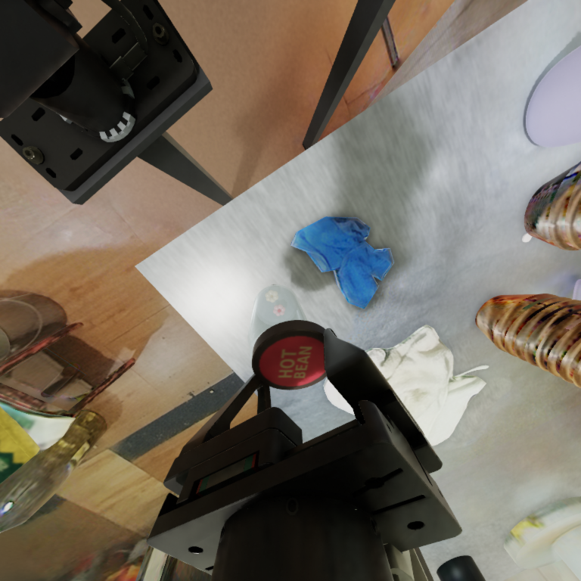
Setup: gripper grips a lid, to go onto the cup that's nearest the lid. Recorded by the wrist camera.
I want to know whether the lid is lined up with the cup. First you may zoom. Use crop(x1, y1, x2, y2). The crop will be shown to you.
crop(230, 280, 370, 420)
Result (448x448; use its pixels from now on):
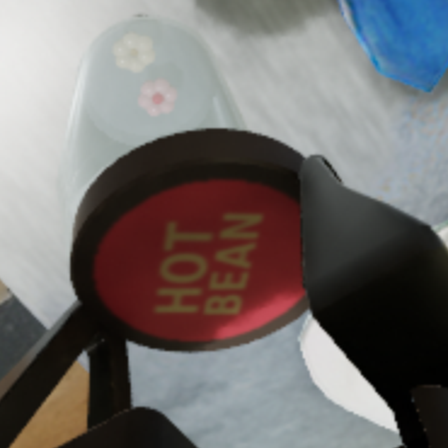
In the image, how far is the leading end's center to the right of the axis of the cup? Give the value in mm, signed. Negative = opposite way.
+10.7
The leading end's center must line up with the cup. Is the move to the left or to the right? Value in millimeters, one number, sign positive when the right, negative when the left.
-10.7
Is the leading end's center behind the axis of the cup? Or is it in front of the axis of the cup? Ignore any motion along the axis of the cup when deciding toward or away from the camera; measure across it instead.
in front
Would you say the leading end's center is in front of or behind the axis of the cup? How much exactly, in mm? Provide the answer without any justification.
7.4 mm in front
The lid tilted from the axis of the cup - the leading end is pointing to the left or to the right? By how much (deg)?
1.9° right
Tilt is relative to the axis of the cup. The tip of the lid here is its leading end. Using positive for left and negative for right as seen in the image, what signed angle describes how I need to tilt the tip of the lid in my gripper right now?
1.9°
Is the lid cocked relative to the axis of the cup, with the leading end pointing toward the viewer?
yes
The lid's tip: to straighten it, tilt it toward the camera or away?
Away, by 10.4°.
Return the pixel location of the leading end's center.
[204, 232]
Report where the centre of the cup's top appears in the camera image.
[167, 236]
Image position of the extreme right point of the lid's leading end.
[331, 212]
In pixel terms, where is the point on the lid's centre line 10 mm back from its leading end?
[209, 262]
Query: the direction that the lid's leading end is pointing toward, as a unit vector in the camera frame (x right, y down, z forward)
[-0.11, -0.47, 0.88]
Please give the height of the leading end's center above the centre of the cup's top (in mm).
11.3
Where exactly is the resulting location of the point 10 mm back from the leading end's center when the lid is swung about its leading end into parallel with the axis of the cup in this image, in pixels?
[209, 256]
